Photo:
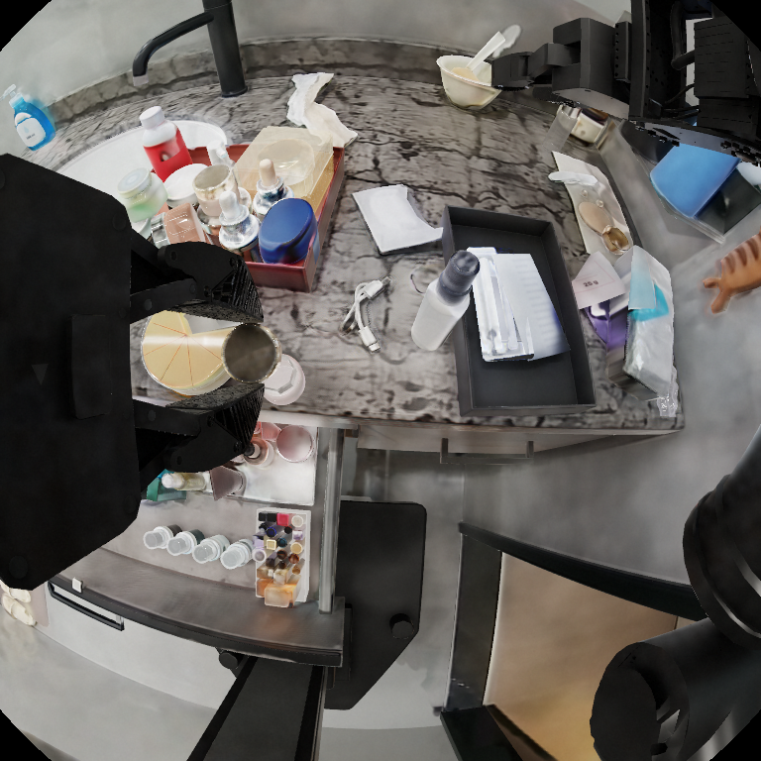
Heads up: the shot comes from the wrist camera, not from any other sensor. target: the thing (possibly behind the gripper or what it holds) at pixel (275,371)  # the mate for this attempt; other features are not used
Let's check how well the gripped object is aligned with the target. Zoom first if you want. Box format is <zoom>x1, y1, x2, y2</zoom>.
<zoom>210, 310, 320, 420</zoom>
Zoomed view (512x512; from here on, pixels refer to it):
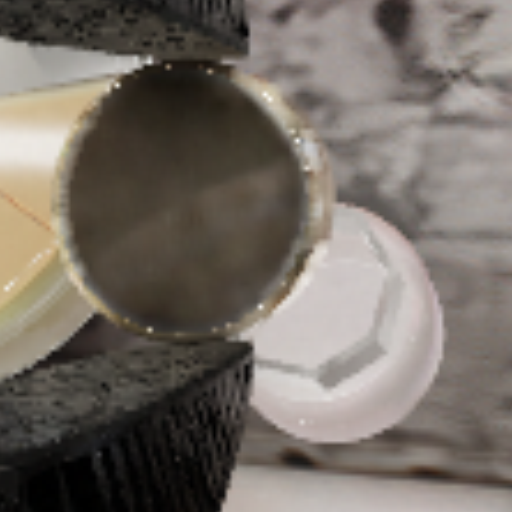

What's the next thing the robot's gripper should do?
Tilt the gripped object's top 2° left and 21° up in the image, pivoting on its lower end. Shift the gripped object 4.0 mm right and 1.6 mm up in the image. Then push it straight on.
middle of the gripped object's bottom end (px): [204, 200]
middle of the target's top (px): [302, 286]
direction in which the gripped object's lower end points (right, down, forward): [-0.12, -0.09, 0.99]
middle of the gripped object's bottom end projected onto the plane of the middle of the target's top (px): [275, 296]
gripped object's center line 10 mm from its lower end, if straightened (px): [183, 171]
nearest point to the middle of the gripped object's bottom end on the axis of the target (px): [236, 188]
